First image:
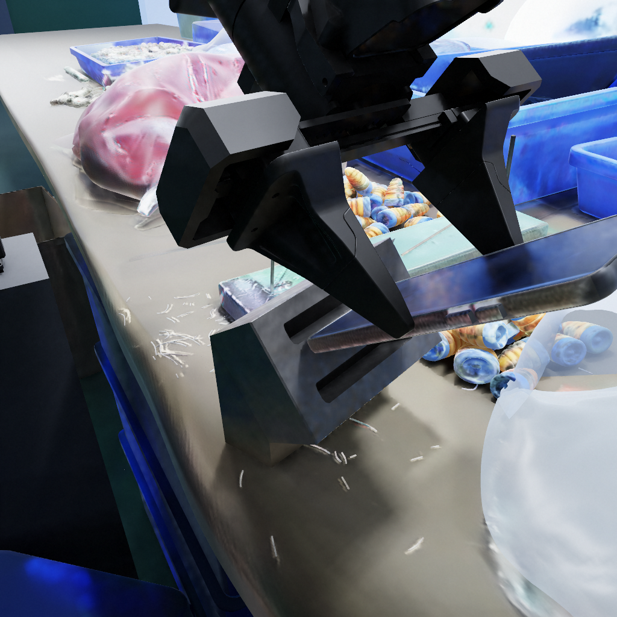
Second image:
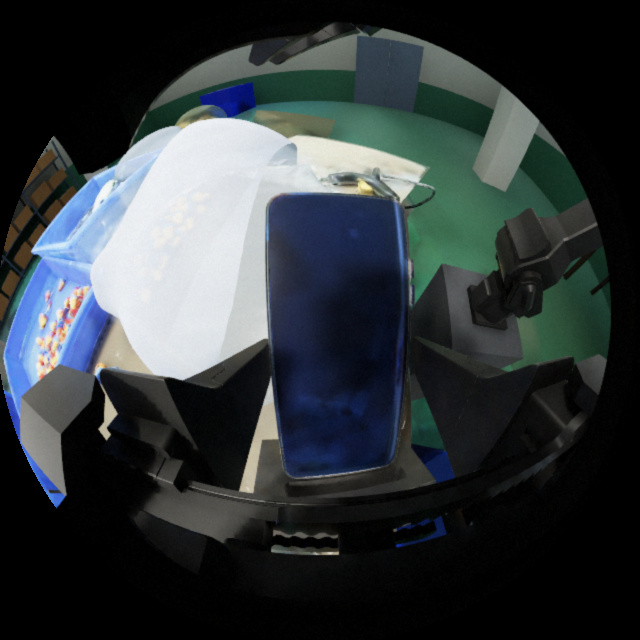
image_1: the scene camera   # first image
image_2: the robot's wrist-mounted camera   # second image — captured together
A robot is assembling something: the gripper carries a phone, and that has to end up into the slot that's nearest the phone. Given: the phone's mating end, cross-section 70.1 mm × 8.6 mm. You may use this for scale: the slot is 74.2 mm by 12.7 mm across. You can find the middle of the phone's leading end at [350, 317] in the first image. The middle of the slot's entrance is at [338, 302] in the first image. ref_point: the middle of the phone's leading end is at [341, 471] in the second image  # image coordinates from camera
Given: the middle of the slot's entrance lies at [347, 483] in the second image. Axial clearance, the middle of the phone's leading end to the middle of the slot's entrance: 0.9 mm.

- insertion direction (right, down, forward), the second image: [0.04, 0.99, 0.12]
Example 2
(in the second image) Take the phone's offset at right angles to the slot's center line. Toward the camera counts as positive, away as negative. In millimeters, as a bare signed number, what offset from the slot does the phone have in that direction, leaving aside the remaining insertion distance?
-9.5
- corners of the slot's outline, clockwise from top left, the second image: [284, 482], [400, 464], [408, 477], [284, 497]
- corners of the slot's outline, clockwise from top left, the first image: [282, 324], [377, 264], [387, 283], [294, 347]
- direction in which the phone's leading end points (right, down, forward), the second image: [0.03, 0.99, 0.12]
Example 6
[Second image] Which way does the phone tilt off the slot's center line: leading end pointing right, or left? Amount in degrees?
left, 1 degree
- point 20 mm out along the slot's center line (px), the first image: [361, 295]
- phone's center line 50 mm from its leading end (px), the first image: [414, 301]
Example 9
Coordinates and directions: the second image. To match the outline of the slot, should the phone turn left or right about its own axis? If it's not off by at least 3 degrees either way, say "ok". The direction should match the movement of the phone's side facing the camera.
ok
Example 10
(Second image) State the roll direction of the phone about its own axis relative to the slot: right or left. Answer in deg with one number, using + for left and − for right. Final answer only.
+1
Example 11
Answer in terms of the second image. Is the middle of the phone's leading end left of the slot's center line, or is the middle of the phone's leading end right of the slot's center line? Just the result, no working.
left
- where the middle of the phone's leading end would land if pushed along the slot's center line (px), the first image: [349, 318]
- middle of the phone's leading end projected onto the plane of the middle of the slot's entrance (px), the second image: [341, 472]
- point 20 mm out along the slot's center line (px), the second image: [348, 460]
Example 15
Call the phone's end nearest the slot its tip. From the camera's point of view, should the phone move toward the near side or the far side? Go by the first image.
Toward the near side.
